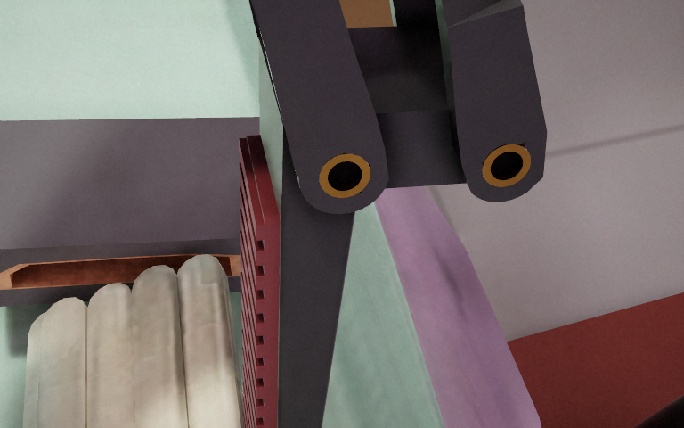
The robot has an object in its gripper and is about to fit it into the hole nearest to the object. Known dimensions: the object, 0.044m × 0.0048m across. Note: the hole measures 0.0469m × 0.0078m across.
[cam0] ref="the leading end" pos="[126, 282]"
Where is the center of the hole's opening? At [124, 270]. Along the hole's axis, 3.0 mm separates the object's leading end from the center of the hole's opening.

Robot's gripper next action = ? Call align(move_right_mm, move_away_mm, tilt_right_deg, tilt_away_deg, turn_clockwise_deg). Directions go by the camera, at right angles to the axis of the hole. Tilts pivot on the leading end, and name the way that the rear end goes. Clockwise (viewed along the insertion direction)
align(-0.2, -0.7, 1, 1, 24)
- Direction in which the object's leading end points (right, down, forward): [-0.18, -0.71, 0.68]
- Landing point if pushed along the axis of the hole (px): [125, 272]
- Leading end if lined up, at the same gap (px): [125, 280]
